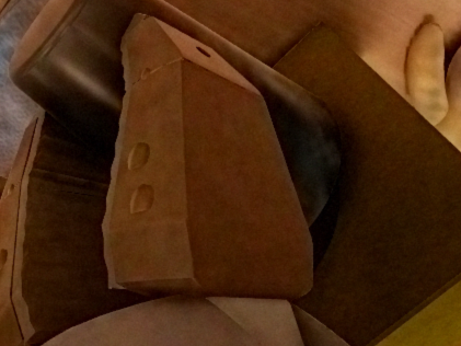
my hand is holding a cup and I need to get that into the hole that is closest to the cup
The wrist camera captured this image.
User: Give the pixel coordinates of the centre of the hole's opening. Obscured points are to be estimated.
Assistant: (259, 207)
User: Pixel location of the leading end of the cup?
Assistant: (265, 169)
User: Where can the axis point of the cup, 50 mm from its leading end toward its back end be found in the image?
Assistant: (177, 108)
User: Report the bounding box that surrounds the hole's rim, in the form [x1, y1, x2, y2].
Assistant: [194, 125, 339, 306]
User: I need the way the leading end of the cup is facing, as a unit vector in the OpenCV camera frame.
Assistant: [0.71, 0.56, 0.43]
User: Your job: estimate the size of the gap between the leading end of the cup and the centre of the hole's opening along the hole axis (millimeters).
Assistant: 8.2 mm
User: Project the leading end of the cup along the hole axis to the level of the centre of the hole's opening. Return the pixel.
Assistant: (277, 177)
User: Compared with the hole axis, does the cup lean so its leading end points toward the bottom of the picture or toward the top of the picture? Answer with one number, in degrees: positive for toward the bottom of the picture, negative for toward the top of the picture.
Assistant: 1
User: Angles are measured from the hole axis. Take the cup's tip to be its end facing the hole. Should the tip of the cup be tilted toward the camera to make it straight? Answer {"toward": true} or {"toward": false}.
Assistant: {"toward": false}
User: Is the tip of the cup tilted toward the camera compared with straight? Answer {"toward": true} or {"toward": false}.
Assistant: {"toward": true}
